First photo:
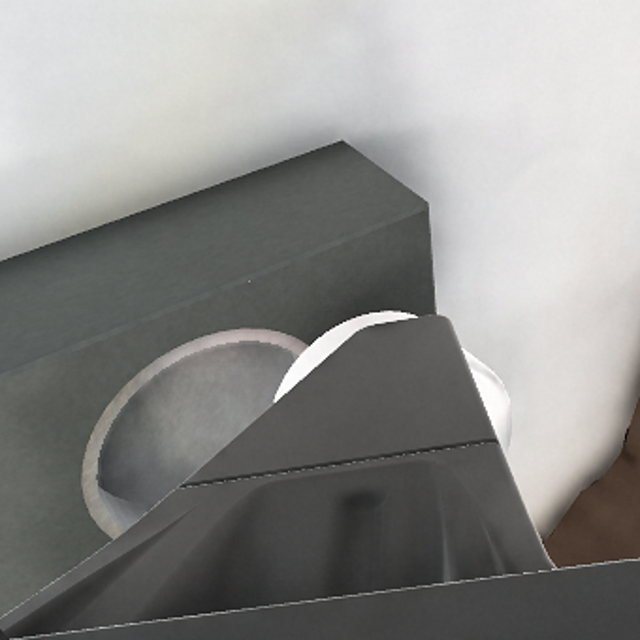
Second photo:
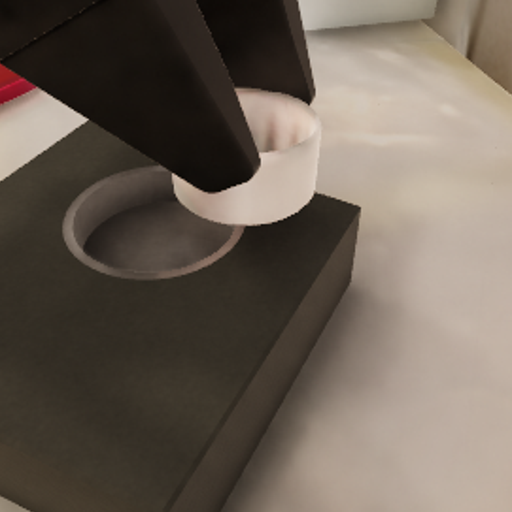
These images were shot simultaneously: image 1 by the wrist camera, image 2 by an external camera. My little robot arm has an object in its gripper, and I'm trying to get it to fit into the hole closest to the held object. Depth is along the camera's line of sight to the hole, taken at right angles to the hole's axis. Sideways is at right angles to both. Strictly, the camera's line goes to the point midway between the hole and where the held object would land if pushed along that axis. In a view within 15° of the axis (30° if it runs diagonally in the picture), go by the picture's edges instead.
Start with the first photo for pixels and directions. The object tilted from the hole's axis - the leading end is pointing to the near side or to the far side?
far side
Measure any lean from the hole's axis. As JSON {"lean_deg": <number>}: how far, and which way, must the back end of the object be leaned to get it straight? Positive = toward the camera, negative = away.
{"lean_deg": -5}
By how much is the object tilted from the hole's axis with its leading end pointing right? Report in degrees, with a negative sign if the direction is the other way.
1
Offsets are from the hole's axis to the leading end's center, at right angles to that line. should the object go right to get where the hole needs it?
no
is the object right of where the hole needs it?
yes
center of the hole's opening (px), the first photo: (218, 446)
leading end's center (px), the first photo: (363, 400)
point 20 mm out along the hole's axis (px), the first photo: (285, 539)
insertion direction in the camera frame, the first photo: [-0.56, -0.50, 0.67]
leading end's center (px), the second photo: (245, 188)
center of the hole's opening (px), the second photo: (157, 216)
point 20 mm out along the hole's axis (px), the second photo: (145, 134)
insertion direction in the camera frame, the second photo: [-0.08, 0.74, 0.67]
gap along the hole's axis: 10.0 mm
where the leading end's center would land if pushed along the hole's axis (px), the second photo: (246, 226)
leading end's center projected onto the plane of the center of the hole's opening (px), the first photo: (326, 361)
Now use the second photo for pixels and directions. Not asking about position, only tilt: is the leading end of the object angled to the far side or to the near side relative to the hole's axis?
near side
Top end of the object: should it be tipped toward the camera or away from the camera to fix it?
toward
